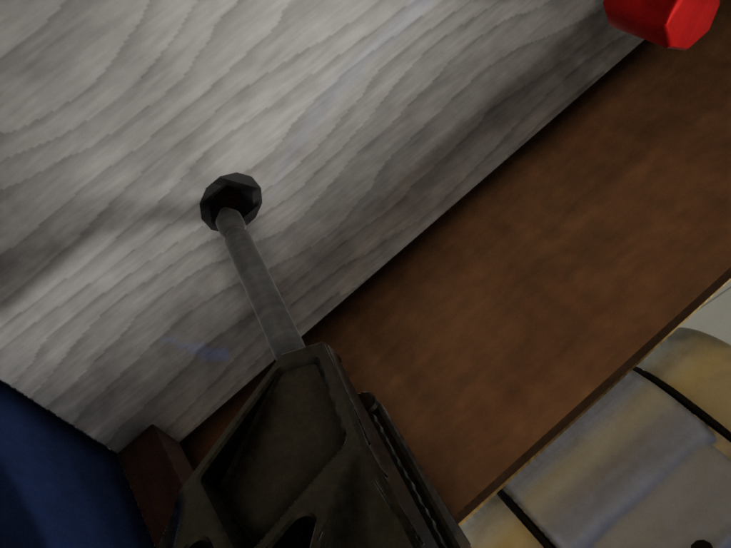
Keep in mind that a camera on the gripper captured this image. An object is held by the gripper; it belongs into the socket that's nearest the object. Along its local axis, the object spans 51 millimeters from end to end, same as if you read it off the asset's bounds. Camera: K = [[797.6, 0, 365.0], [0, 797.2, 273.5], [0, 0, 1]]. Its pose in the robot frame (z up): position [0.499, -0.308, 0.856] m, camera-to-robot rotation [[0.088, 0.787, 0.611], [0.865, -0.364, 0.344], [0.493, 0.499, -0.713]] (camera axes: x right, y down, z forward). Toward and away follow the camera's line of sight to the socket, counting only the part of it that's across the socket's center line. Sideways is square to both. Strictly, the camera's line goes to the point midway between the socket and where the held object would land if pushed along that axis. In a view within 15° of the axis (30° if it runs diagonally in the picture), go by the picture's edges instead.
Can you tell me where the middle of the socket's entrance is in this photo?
(231, 203)

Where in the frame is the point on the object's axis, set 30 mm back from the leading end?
(284, 338)

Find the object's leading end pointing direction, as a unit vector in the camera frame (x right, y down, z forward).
[-0.38, -0.59, 0.71]

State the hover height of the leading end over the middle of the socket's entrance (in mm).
1.0 mm

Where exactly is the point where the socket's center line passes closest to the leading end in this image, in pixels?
(234, 206)

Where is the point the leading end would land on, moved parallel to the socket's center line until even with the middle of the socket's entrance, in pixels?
(222, 208)

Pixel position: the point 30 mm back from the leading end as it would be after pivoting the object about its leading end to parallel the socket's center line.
(312, 316)

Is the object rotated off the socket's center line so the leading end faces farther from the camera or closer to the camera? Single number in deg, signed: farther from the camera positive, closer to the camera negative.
0

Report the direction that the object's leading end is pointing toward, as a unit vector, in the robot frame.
[-0.06, 0.14, -0.99]

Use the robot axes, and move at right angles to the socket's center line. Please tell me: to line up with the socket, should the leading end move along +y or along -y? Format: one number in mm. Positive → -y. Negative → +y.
-1.6

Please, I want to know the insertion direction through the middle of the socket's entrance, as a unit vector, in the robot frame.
[0.00, 0.00, -1.00]

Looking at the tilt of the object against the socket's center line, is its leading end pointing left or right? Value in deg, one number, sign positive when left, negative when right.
-9

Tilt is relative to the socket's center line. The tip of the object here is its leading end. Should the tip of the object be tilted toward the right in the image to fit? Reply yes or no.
no
